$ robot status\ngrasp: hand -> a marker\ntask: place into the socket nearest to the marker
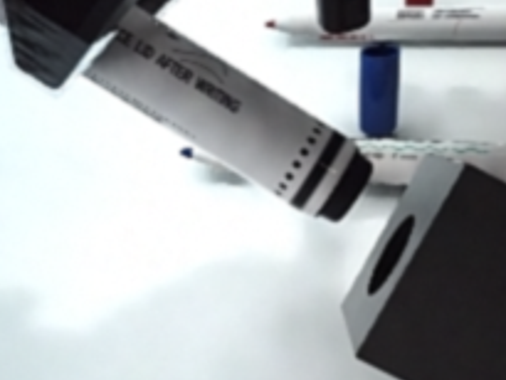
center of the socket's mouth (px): (390, 255)
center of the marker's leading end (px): (355, 195)
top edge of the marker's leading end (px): (375, 164)
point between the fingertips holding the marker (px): (79, 48)
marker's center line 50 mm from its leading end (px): (112, 43)
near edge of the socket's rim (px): (398, 260)
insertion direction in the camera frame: [0.89, 0.45, 0.05]
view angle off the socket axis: 78 degrees
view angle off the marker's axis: 84 degrees
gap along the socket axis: 11.8 mm
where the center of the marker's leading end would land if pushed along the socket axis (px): (414, 225)
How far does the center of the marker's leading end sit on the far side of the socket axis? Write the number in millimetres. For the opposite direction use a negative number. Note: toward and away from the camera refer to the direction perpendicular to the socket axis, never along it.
-5.9
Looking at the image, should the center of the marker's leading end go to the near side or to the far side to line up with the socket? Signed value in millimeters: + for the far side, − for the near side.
5.9
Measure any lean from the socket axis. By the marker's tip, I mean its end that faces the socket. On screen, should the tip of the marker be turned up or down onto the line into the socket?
up
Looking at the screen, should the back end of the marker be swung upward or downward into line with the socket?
downward
